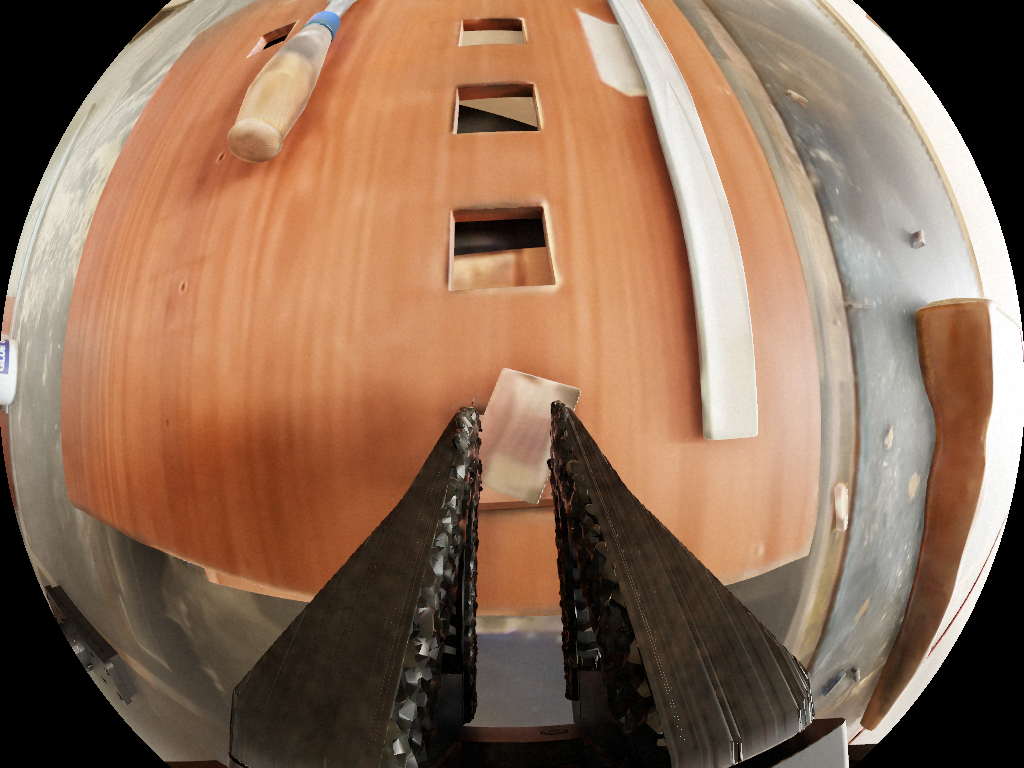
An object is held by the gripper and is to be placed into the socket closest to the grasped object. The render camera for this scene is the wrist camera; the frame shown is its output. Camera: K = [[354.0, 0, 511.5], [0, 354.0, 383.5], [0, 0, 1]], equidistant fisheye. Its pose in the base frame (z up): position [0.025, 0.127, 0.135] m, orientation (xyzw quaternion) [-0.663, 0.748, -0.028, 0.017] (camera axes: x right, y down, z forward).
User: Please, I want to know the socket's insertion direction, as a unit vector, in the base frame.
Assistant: [0.00, 0.00, -1.00]

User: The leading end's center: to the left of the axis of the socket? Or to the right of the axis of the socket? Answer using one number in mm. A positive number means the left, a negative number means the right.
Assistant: -3.1

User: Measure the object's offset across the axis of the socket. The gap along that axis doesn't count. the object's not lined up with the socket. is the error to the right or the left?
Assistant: to the right

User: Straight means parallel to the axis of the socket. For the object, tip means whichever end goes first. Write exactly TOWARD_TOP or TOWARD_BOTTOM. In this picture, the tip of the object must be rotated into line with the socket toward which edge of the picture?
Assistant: TOWARD_BOTTOM

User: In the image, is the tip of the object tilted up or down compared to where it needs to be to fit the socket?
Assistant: up

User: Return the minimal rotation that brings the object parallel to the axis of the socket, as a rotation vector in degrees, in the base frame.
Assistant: [2, 7, 0]

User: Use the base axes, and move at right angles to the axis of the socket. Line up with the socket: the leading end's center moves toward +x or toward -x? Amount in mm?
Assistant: -x, 9.9 mm

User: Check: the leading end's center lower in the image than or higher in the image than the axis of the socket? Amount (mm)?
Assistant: higher, 10.3 mm

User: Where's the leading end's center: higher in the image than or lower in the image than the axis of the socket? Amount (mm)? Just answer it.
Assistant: higher, 10.3 mm

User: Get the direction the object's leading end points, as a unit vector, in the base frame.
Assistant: [0.12, -0.03, -0.99]
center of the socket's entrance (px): [507, 461]
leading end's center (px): [518, 431]
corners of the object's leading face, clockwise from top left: [501, 360], [577, 388], [535, 497], [462, 472]
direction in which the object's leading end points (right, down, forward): [0.01, -0.06, 1.00]

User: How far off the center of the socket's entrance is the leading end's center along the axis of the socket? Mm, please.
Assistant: Unclear when looking along the axis: about 7 to 19 mm. A look from the side would help.
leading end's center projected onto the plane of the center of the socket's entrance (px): [517, 428]
